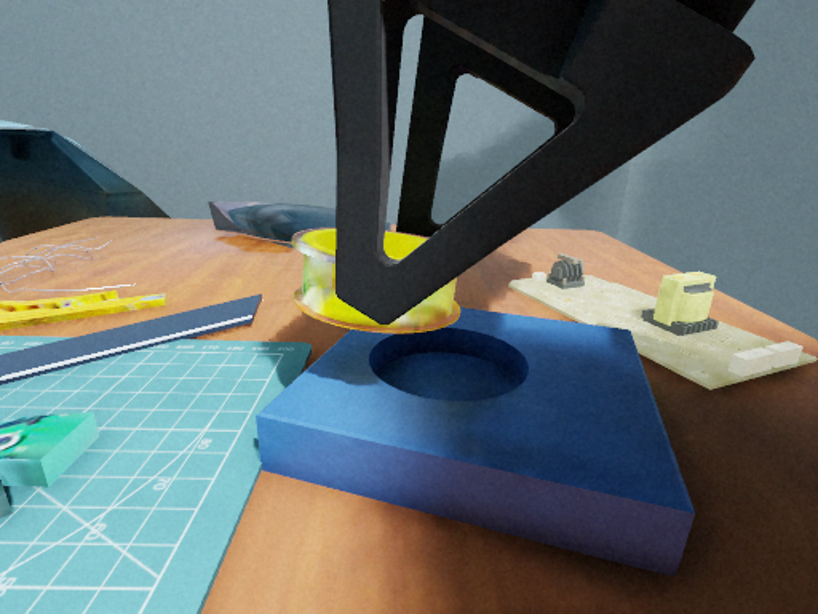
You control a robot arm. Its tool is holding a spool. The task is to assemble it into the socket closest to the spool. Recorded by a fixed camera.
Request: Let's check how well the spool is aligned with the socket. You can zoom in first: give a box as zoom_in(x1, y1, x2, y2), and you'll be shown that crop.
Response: zoom_in(90, 100, 590, 600)
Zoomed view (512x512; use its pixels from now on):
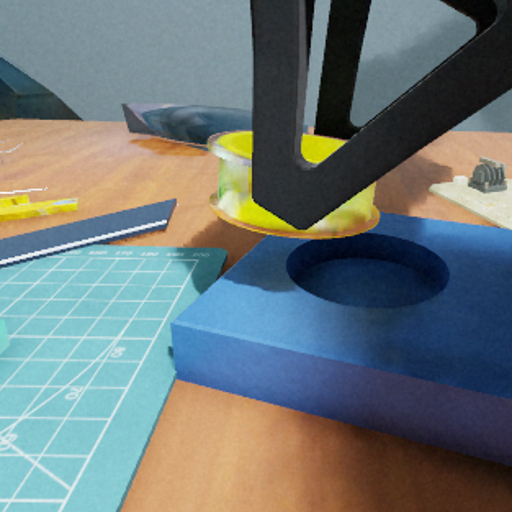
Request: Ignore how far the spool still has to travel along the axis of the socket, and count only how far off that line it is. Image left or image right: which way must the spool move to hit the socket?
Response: Image right
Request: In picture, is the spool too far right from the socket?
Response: No
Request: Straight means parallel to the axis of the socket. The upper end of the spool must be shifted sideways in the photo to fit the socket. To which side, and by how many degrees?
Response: Left, 5°
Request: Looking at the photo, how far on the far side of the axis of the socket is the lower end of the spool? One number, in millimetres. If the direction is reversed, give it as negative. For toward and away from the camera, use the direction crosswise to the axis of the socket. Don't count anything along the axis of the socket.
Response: -6.4
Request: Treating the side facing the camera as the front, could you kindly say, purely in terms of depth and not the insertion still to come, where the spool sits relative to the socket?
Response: In front of it
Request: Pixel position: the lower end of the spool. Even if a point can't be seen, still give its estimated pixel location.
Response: (295, 205)
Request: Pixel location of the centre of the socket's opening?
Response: (367, 264)
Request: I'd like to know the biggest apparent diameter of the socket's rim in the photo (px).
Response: 164
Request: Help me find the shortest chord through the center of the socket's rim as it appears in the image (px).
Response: 75
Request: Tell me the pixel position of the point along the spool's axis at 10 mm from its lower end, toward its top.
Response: (299, 171)
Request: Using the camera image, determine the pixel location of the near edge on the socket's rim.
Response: (372, 308)
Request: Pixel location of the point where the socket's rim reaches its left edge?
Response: (286, 261)
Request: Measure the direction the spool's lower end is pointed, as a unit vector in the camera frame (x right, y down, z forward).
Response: [-0.11, 0.94, 0.32]
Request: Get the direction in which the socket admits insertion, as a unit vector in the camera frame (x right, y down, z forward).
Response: [-0.03, 0.94, 0.35]
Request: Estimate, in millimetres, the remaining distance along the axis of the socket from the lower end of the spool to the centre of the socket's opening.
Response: 21.1 mm
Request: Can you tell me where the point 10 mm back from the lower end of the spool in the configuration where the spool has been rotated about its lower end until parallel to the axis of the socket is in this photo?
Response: (295, 171)
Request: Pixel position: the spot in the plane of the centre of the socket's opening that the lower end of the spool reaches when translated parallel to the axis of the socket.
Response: (295, 271)
